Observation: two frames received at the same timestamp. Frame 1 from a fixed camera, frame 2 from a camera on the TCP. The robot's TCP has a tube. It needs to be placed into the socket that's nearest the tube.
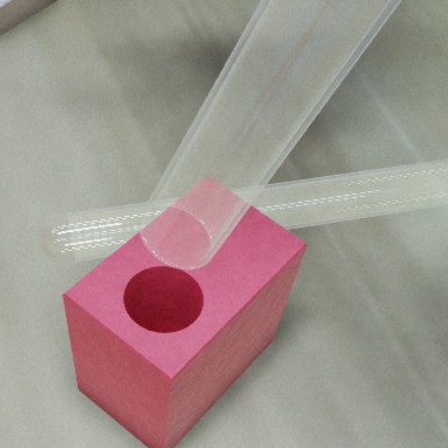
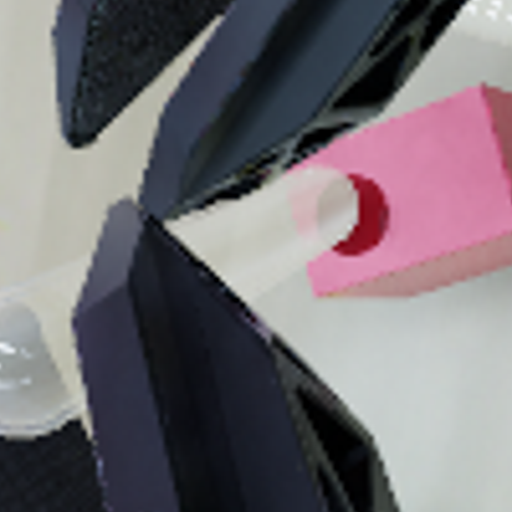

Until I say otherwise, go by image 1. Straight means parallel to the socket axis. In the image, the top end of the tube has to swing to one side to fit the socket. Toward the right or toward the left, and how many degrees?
Toward the left, 19°
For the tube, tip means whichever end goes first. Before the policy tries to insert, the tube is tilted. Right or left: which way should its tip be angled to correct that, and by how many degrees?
Right, 19 degrees
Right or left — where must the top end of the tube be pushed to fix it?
It must be pushed to the left.
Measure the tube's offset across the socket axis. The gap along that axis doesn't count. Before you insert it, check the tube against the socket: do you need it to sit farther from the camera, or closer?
Closer
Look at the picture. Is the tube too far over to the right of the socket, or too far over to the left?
right
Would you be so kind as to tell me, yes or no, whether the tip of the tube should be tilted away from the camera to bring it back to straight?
Yes
